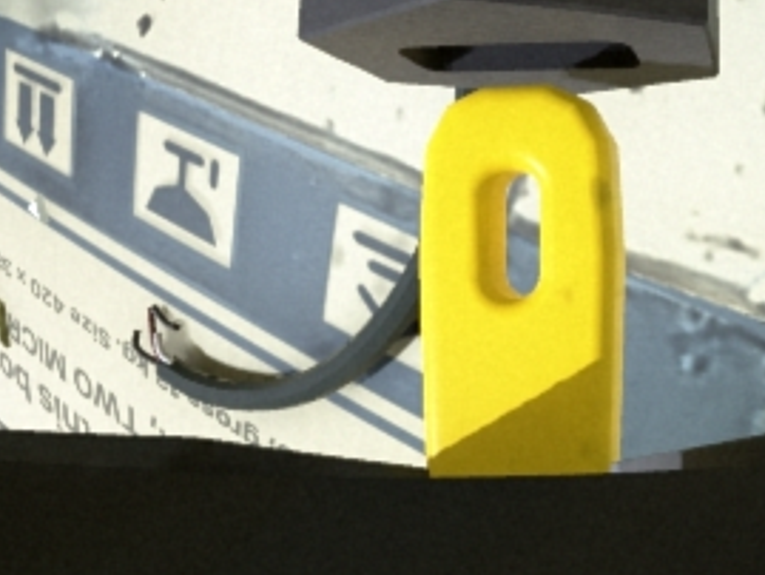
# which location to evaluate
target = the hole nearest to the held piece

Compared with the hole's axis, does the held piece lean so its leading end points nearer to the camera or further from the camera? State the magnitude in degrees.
0°
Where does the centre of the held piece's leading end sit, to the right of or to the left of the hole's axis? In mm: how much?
0.3 mm right
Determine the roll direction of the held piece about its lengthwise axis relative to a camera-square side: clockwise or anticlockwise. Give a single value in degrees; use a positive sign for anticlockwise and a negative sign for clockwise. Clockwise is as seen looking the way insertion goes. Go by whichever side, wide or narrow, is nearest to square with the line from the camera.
17
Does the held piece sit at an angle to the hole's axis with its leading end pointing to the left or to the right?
Left
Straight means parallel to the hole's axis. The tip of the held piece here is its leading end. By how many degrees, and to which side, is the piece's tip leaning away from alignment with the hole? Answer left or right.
2 degrees, left
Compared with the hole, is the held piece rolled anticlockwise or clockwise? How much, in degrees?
2° anticlockwise
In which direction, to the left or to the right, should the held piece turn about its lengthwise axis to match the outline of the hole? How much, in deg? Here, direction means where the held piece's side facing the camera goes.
2° right
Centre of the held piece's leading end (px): [522, 89]
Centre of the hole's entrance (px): [520, 57]
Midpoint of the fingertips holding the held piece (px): [519, 519]
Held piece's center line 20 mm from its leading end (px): [522, 255]
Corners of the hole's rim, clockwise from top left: [388, 48], [628, 40], [644, 68], [431, 73]
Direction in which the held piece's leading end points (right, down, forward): [0.00, -1.00, 0.01]
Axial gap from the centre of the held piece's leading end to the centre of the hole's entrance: 3.9 mm
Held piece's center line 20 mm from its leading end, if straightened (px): [516, 254]
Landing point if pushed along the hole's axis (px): [523, 58]
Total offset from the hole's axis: 0.5 mm
